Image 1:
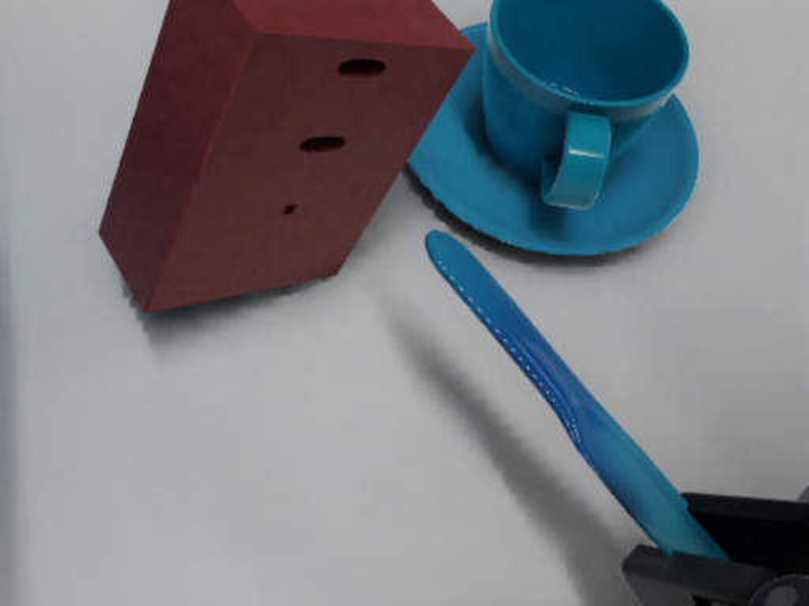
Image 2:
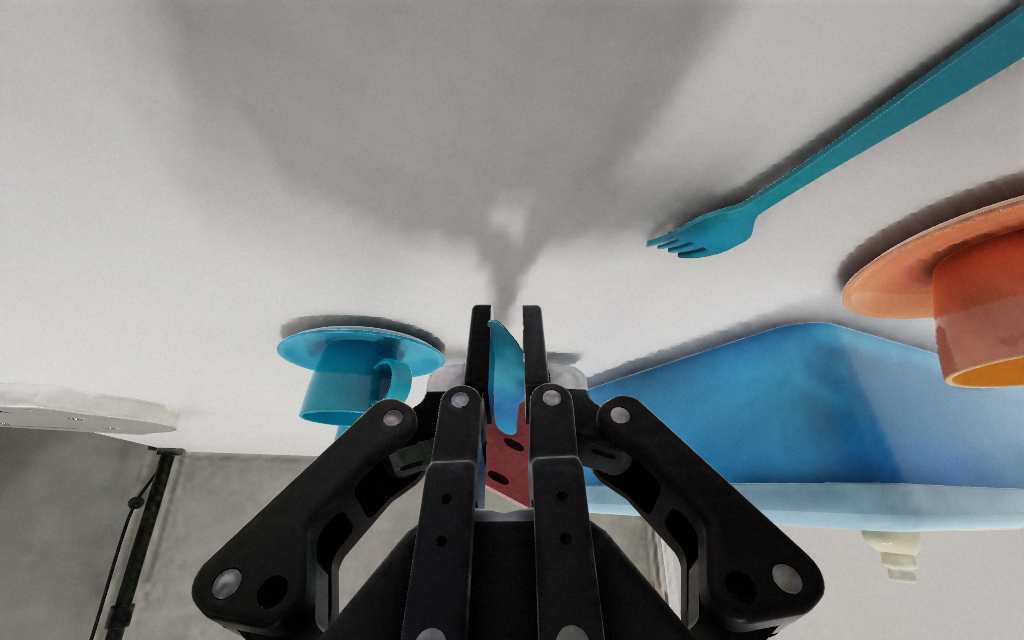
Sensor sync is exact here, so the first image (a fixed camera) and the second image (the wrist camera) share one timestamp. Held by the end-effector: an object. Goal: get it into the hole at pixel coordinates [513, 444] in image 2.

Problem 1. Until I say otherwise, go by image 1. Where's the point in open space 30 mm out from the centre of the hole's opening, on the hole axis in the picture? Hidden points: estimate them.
(397,242)
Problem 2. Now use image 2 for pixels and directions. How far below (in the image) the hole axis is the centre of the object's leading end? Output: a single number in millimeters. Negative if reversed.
-3
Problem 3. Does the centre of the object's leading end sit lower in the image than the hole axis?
no
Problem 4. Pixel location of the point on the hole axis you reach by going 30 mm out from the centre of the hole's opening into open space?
(523,438)
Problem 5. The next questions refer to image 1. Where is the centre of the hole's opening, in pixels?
(323,144)
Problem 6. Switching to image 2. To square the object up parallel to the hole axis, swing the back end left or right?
right
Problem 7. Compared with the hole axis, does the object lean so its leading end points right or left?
right
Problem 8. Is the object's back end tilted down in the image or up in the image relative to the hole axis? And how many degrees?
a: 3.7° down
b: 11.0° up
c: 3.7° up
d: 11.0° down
b
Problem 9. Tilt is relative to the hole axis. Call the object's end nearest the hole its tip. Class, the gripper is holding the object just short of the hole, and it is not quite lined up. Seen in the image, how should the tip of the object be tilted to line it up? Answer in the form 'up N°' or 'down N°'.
up 11.0°
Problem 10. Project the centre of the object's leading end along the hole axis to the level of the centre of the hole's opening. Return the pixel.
(498,438)
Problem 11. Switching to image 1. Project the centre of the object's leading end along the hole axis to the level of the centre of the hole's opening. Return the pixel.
(356,139)
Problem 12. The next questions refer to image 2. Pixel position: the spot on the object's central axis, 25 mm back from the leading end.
(506,414)
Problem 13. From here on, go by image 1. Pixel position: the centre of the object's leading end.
(430,232)
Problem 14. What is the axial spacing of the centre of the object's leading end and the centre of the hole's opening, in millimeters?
30
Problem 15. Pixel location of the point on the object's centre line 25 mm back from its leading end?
(505,322)
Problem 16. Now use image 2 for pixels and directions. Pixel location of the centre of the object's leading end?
(506,431)
